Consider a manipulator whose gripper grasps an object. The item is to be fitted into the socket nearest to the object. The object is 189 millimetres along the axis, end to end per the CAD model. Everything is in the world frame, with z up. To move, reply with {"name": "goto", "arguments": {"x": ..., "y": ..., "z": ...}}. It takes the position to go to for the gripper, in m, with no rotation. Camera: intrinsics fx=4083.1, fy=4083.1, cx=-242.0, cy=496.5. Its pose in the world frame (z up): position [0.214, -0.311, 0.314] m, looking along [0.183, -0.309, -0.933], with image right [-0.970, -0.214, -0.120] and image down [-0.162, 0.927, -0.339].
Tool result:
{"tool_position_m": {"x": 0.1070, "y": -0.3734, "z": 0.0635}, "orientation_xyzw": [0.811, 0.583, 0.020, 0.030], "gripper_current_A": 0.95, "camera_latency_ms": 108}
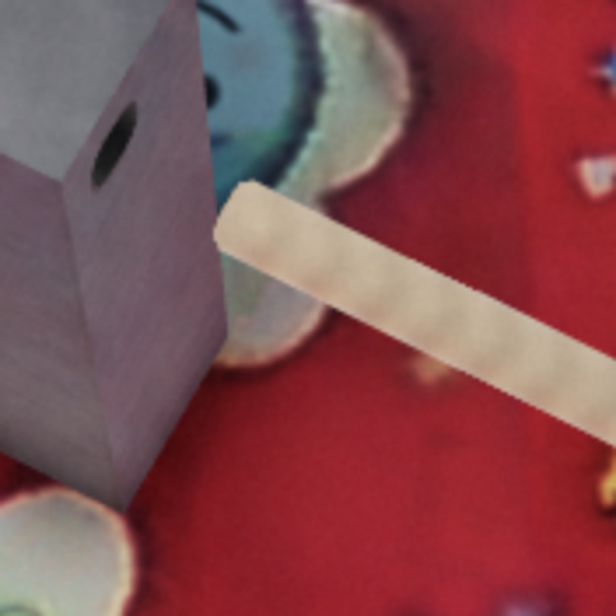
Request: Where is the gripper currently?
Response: {"x": 0.1070, "y": -0.3734, "z": 0.0635}
